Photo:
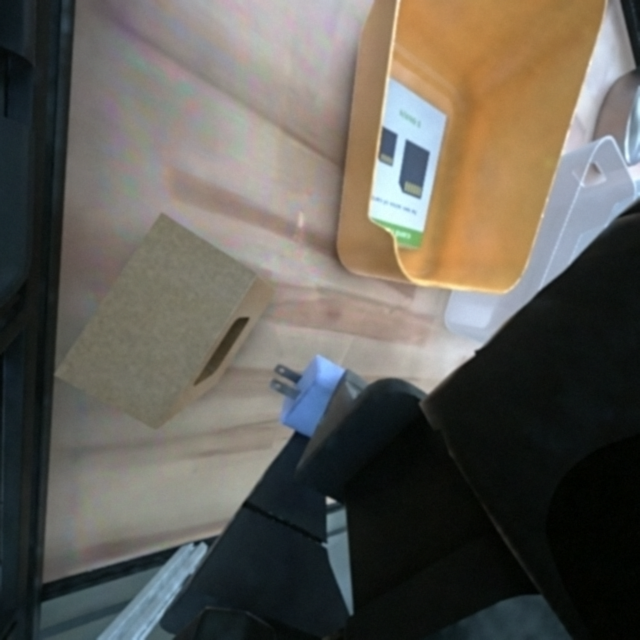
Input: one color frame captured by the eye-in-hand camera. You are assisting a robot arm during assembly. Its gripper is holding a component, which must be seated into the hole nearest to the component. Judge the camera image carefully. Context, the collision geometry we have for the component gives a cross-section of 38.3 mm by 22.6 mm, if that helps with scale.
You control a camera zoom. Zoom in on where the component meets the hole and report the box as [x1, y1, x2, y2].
[120, 230, 370, 480]
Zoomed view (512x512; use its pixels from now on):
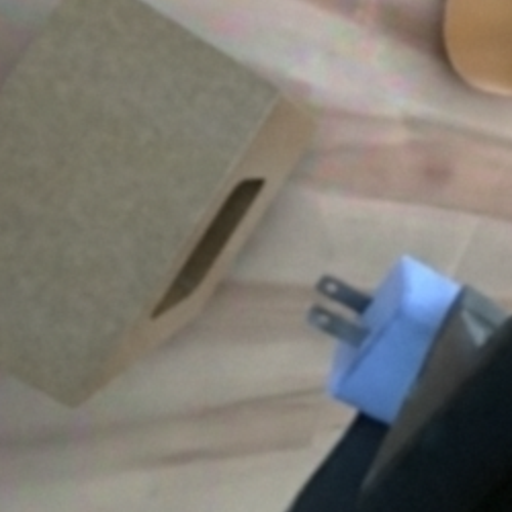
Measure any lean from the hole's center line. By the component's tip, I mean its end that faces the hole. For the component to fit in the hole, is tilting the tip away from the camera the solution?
Yes
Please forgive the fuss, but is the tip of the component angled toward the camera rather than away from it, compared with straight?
Yes
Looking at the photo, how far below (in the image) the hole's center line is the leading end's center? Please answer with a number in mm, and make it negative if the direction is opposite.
-2
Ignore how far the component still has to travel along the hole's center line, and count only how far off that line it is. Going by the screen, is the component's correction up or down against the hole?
The correction is down on the screen.
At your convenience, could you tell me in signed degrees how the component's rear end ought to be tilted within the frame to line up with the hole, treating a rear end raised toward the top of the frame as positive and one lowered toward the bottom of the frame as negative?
-3°
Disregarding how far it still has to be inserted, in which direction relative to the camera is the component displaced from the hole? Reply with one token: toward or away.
toward
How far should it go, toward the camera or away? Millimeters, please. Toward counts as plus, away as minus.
-3 mm
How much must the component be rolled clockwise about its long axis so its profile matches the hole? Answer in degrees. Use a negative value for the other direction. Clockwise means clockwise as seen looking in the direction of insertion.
+17
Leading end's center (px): [314, 294]
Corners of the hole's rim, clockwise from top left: [238, 178], [269, 177], [194, 293], [143, 326]
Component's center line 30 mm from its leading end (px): [408, 344]
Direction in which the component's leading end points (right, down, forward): [-0.82, -0.52, -0.23]
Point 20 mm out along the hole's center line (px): [280, 282]
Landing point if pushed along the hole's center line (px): [215, 235]
